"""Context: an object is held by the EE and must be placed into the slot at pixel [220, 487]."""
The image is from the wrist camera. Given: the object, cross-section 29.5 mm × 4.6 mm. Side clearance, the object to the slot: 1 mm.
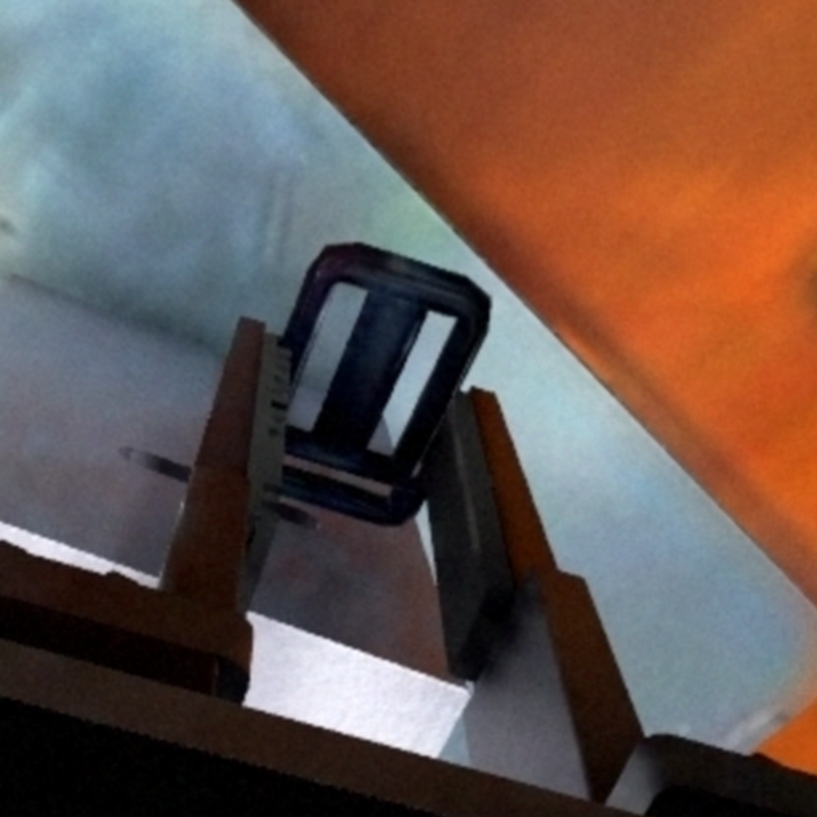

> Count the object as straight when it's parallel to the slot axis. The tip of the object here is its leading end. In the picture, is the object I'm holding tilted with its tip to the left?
No
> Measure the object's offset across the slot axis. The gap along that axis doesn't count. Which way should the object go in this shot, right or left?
It should go left.
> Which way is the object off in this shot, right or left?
It's off to the right.
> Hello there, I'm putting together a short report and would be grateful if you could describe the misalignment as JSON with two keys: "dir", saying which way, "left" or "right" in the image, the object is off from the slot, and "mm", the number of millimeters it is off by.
{"dir": "right", "mm": 12.8}
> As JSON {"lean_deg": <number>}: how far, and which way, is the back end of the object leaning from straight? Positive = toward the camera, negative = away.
{"lean_deg": 25}
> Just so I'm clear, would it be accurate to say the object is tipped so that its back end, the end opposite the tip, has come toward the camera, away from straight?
Yes
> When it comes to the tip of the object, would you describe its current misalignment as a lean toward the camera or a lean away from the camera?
Away
